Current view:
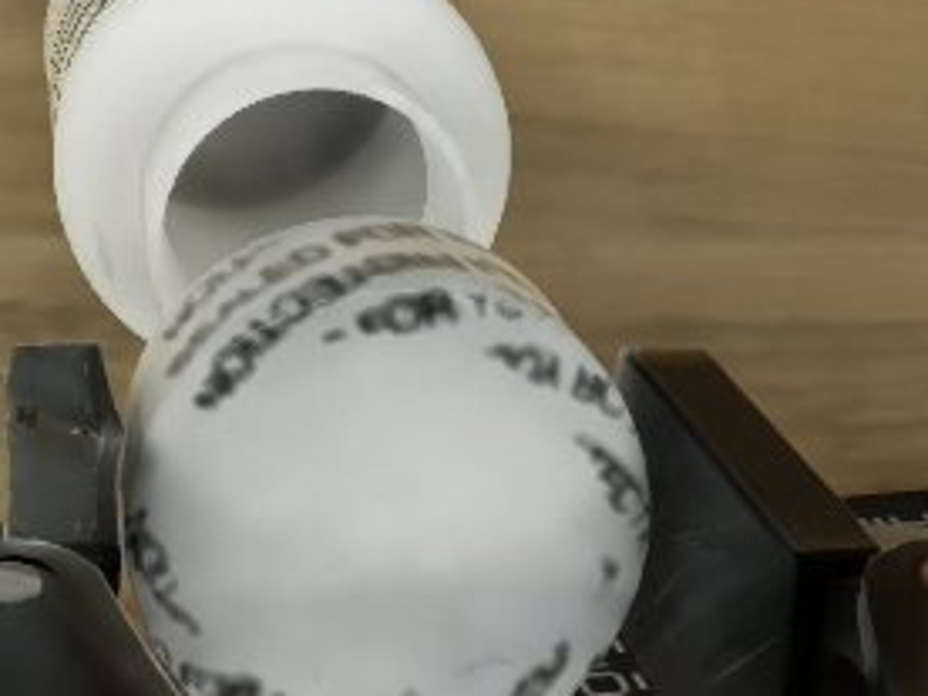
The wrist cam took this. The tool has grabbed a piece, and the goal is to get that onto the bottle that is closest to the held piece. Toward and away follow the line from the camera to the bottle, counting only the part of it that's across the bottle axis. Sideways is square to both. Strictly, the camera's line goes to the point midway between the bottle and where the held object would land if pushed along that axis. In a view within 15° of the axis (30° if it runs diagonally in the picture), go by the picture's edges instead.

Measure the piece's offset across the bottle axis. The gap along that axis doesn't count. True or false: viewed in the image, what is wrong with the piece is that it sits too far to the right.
False

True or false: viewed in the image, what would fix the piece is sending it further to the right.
True

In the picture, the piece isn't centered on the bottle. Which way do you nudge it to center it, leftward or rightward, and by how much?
Rightward, 3 mm

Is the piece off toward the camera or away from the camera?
away from the camera

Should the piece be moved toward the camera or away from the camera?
toward the camera

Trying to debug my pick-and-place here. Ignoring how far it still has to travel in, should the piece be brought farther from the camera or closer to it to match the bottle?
Closer
